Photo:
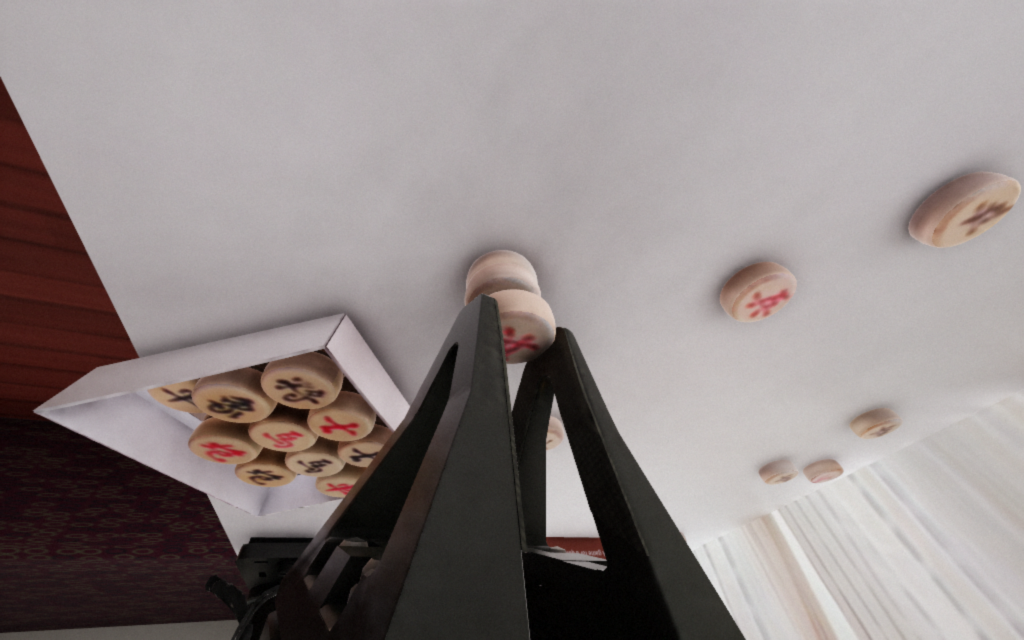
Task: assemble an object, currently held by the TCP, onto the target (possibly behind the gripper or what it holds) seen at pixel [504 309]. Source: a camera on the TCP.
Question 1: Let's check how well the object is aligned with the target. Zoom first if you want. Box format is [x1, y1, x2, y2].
[440, 220, 580, 360]
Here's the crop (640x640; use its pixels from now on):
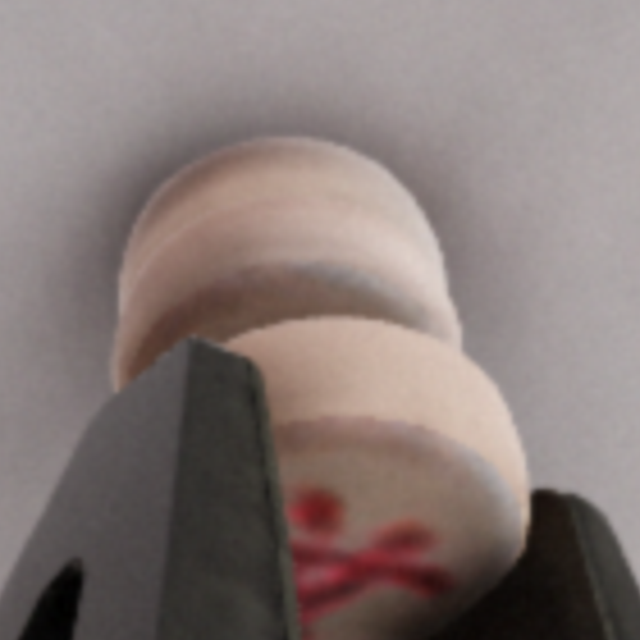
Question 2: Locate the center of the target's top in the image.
(293, 408)
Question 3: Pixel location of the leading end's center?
(324, 444)
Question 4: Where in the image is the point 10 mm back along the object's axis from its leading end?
(334, 555)
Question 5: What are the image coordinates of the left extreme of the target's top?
(121, 432)
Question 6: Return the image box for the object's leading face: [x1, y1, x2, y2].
[138, 305, 509, 560]
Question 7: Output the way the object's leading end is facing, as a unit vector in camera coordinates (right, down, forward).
[-0.06, -0.74, 0.67]
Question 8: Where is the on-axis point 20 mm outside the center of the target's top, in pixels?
(318, 602)
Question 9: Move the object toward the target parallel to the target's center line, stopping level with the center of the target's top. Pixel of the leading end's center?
(316, 386)
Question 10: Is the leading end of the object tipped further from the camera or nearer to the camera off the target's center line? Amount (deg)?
Nearer, 7°
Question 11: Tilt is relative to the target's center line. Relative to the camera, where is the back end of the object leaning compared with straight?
Away from the camera
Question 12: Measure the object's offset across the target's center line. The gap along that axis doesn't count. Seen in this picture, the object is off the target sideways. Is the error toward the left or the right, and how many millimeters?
Toward the right, 2 mm
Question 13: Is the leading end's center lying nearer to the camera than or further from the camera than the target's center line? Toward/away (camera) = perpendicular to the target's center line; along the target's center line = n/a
Nearer
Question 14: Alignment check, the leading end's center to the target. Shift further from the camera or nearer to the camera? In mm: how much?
Further, 2 mm
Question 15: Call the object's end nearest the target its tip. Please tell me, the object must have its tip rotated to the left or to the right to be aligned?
To the left.
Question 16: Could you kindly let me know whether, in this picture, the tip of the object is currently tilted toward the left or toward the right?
The tip is tilted toward the right.
